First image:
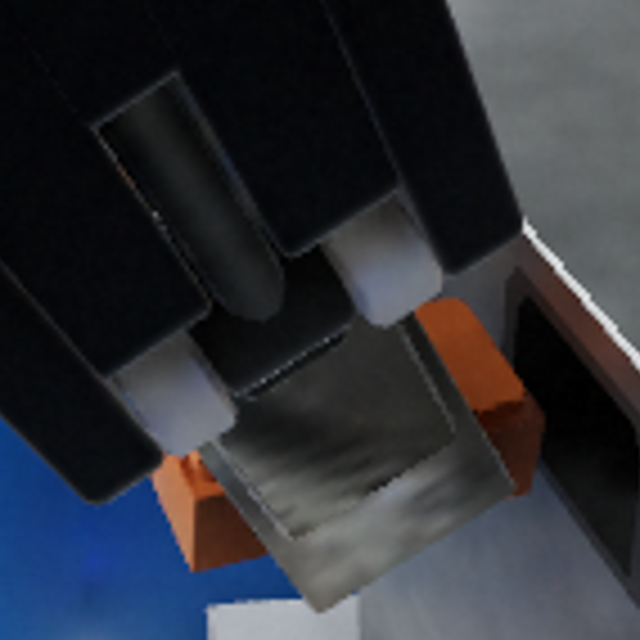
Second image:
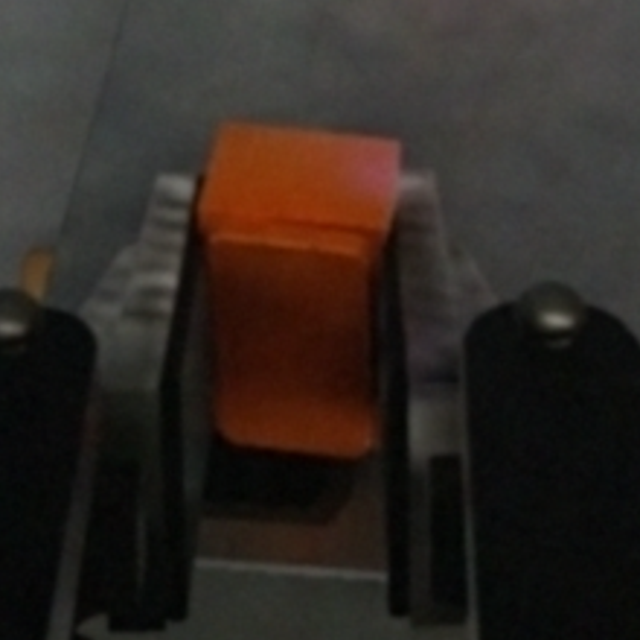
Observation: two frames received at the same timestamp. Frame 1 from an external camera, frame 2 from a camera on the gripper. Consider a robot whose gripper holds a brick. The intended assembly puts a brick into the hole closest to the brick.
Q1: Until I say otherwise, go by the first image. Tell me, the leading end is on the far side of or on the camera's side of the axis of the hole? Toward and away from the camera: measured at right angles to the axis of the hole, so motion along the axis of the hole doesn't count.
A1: Far side
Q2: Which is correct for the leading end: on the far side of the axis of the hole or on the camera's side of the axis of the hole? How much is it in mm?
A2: 5.5 mm to the far side
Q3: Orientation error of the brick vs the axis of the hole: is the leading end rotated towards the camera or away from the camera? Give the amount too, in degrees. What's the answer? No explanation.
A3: 3 degrees away
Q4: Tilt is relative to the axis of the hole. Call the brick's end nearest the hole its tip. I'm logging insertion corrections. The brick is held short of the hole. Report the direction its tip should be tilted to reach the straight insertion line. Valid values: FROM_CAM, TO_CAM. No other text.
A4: TO_CAM
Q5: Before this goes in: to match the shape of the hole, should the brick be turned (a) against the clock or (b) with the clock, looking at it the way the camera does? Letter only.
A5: a
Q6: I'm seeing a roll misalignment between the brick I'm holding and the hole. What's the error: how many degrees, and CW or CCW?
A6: 3° CW
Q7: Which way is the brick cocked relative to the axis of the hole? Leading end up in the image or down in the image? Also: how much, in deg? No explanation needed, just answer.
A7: 3 degrees down
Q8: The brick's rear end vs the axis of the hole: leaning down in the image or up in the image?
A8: Up
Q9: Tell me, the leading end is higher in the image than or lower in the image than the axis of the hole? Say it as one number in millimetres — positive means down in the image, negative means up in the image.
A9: -5.1
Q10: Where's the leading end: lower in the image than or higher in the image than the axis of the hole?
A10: Higher
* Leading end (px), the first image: (499, 386)
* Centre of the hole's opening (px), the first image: (572, 427)
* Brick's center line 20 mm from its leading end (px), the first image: (290, 434)
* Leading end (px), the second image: (304, 405)
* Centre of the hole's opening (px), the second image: (226, 425)
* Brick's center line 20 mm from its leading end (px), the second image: (300, 271)
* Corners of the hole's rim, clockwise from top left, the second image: (134, 349), (343, 363), (326, 509), (101, 492)
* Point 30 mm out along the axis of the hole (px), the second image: (215, 202)
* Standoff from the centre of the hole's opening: 2.9 mm
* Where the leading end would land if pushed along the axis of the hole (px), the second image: (304, 425)
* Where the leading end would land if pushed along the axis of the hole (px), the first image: (529, 378)
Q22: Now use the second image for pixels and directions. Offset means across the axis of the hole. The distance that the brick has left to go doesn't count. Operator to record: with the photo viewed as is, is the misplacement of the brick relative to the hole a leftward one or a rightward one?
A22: Rightward
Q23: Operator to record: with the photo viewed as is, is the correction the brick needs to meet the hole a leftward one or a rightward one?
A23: Leftward
